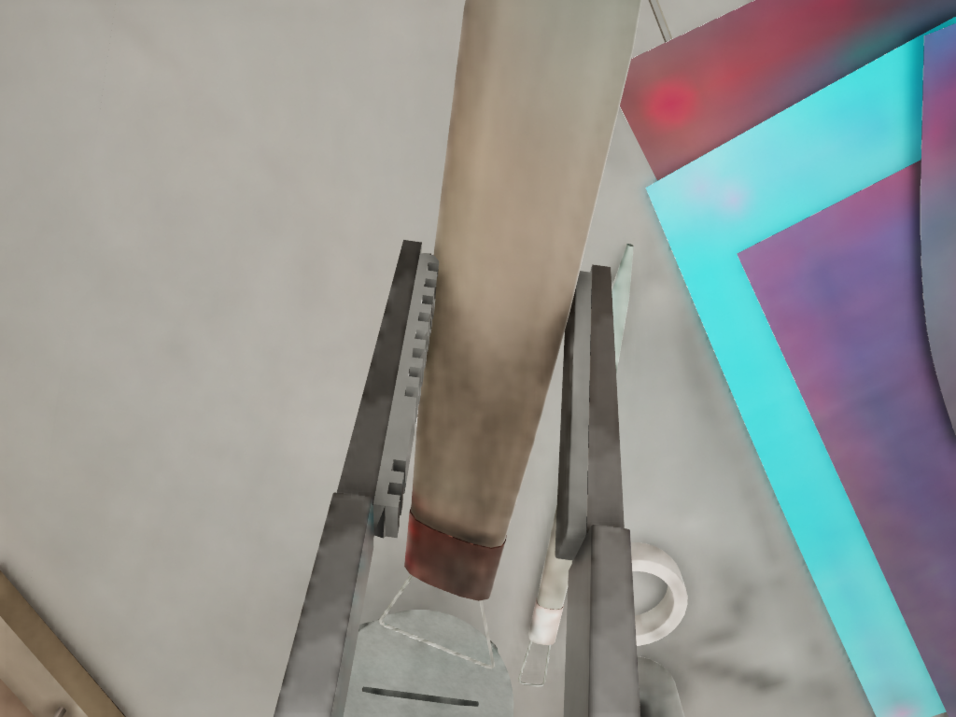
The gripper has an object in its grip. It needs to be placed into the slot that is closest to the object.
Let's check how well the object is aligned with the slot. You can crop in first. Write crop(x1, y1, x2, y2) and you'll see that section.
crop(170, 277, 610, 717)
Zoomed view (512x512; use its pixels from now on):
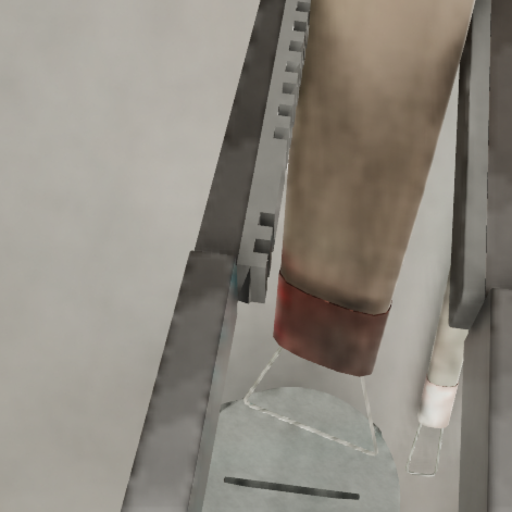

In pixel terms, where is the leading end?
[309, 429]

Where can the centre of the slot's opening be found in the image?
[291, 488]

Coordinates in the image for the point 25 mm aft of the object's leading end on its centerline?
[316, 390]

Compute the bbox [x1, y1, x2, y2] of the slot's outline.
[223, 477, 359, 499]

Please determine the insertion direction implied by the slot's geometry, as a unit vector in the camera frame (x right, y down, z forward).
[-0.12, 0.69, 0.72]

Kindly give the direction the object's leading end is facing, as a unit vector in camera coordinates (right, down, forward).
[-0.12, 0.68, 0.72]

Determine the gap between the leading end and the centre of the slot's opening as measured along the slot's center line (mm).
34

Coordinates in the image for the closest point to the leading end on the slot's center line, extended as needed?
[300, 442]

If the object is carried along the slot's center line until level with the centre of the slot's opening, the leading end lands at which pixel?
[300, 476]

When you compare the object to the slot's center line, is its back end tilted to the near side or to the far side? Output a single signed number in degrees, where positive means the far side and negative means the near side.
-1

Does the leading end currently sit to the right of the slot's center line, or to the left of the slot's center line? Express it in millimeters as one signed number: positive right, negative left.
+2

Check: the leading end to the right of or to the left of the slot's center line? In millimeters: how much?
2 mm right

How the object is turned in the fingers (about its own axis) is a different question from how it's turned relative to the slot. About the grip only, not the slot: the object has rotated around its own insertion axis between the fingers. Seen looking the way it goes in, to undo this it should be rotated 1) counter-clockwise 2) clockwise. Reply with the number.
1

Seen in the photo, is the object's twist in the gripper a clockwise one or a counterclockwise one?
It's a clockwise twist.

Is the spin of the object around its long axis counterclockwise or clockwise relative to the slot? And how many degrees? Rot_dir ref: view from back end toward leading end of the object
15° clockwise

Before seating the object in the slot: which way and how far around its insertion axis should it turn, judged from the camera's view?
counterclockwise 15°

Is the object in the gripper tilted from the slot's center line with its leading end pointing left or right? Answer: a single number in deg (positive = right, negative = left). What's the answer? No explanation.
0

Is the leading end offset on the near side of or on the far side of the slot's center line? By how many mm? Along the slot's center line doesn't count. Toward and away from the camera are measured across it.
4 mm to the far side

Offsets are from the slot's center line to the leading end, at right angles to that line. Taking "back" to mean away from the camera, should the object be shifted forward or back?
forward

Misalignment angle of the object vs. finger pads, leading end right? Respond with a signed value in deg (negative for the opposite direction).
-1

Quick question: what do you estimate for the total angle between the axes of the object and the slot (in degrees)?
1
